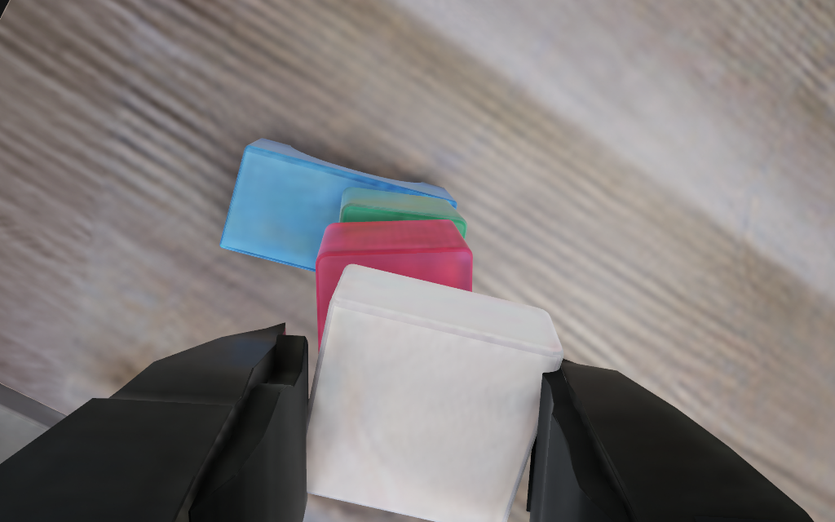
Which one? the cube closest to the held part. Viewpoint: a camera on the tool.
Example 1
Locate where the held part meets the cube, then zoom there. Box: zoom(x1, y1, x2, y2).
zoom(170, 62, 630, 522)
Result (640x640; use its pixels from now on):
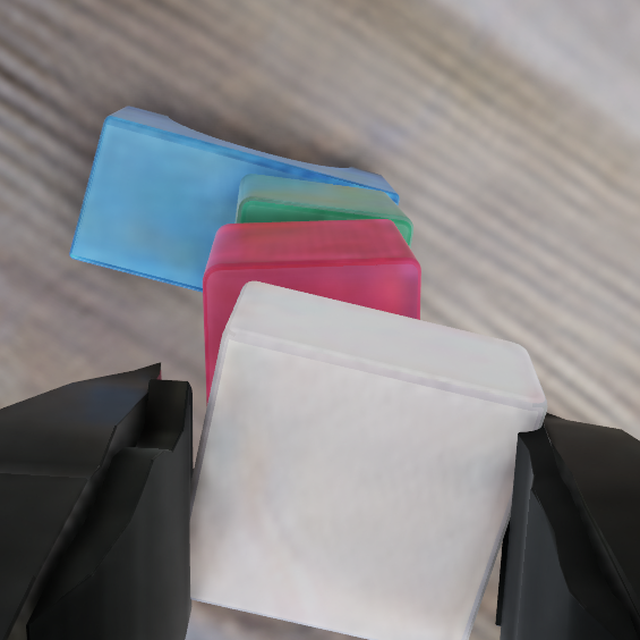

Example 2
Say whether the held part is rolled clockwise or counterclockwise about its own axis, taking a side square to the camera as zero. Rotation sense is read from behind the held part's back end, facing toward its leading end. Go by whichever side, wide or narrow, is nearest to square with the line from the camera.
Clockwise

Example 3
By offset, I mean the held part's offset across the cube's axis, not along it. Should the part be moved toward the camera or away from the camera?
away from the camera

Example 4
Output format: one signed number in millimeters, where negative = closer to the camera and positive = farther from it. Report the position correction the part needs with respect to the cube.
1.5

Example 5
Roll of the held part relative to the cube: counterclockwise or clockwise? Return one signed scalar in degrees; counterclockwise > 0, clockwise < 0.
-13.3

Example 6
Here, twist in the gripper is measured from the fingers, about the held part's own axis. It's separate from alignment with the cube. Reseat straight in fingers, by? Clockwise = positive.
-10.4°

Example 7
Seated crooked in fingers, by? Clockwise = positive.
+10.4°

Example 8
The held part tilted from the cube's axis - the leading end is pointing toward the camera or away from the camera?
Toward

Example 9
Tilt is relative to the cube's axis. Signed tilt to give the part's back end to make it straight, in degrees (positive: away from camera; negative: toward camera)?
-2.7°

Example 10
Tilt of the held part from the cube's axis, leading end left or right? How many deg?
8.0° right

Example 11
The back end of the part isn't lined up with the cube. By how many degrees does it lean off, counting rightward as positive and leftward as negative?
-8.0°
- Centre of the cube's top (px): (314, 370)
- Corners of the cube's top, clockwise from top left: (200, 264), (423, 259), (419, 468), (209, 476)
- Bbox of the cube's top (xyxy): [200, 259, 423, 476]
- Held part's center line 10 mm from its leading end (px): (352, 478)
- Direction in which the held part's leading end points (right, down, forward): [0.04, -0.31, 0.95]
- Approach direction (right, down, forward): [-0.09, -0.24, 0.97]
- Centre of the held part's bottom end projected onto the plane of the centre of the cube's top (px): (336, 355)
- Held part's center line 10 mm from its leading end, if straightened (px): (365, 471)
